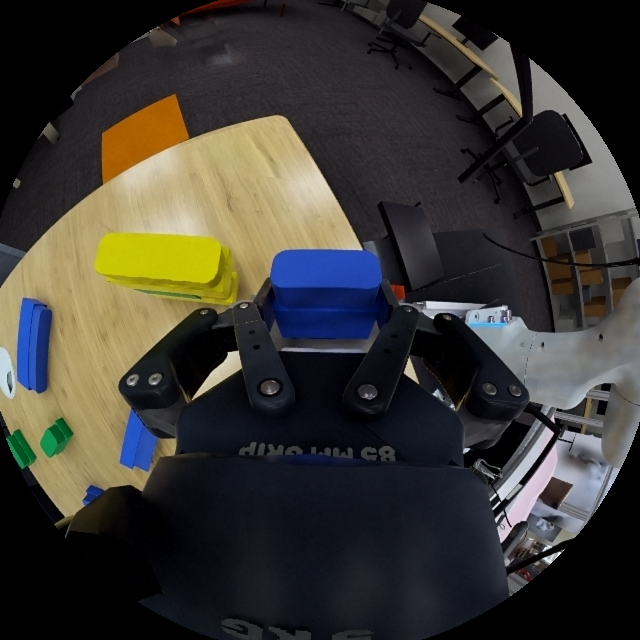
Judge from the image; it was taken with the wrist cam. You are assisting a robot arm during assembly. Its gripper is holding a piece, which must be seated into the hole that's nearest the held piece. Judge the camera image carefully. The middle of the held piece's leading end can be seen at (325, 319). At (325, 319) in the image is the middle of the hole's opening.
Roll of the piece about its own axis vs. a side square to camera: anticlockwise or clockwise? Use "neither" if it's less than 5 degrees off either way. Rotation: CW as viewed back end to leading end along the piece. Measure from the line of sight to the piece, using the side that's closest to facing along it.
neither
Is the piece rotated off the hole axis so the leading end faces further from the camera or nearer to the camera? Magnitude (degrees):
further, 3 degrees
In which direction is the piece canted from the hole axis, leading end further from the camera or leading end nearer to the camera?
further
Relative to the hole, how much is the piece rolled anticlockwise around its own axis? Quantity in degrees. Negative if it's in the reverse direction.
0
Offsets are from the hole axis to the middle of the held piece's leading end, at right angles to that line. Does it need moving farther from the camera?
Yes.
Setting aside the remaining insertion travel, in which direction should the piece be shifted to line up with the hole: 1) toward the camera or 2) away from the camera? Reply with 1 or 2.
2
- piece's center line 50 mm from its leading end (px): (325, 276)
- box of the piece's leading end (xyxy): [281, 301, 368, 338]
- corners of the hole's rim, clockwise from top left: (285, 301), (365, 302), (369, 339), (281, 338)
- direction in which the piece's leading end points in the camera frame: [0.02, 0.48, 0.88]
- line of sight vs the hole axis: 32 degrees
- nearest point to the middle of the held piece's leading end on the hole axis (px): (325, 315)
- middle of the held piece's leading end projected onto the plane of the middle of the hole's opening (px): (325, 323)
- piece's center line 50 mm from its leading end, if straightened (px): (326, 272)
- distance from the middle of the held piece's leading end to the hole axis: 4 mm
